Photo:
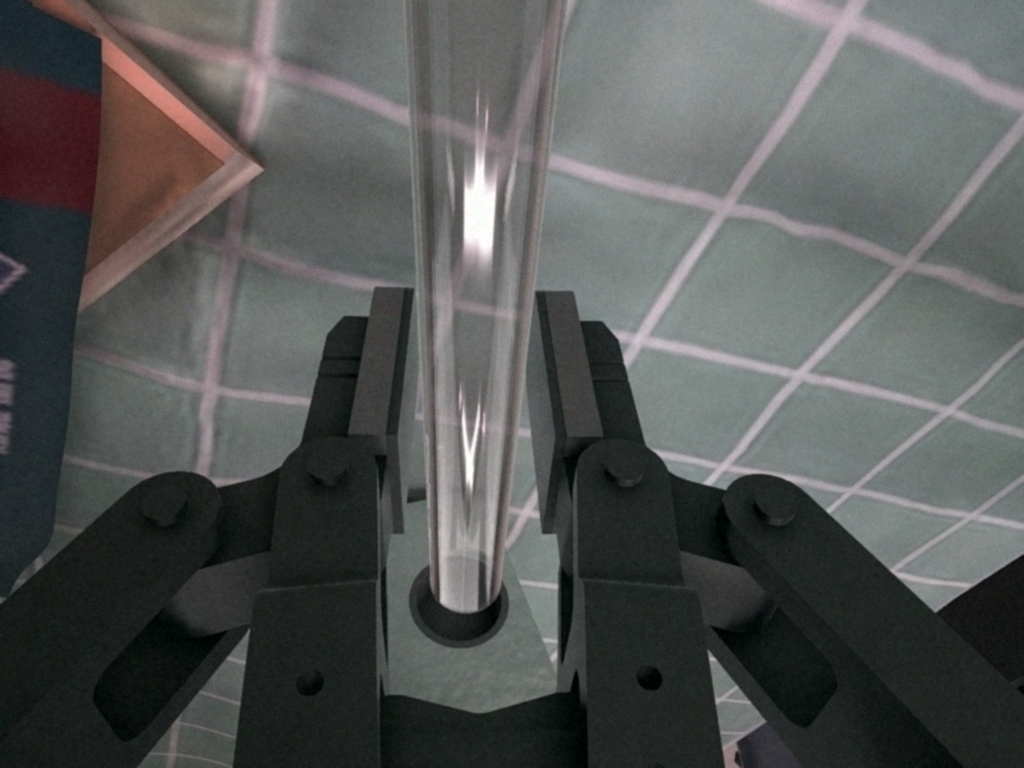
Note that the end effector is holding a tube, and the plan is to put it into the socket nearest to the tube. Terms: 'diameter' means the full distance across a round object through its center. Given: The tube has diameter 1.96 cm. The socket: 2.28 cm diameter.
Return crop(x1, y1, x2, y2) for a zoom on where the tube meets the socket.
crop(300, 360, 600, 660)
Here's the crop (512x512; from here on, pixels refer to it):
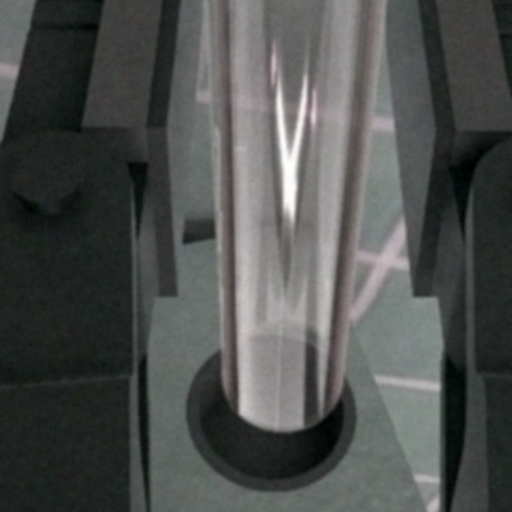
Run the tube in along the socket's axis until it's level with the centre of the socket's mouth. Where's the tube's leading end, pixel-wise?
(281, 383)
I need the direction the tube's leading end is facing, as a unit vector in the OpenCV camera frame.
[-0.06, 0.64, 0.76]
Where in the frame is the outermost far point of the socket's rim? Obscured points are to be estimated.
(285, 347)
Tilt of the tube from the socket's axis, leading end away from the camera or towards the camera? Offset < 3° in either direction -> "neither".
away
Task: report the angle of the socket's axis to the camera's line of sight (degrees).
29°
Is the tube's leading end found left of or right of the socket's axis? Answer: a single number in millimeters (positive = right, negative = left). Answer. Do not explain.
+0.5
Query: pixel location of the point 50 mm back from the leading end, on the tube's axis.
(289, 202)
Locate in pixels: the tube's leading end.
(283, 375)
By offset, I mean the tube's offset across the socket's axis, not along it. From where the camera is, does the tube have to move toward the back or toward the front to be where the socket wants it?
front
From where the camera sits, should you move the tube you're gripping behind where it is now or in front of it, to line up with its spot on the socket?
In front
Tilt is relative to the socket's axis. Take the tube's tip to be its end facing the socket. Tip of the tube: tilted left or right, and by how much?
Right by 5°
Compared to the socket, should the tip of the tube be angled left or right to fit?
Left.
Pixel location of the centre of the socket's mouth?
(272, 409)
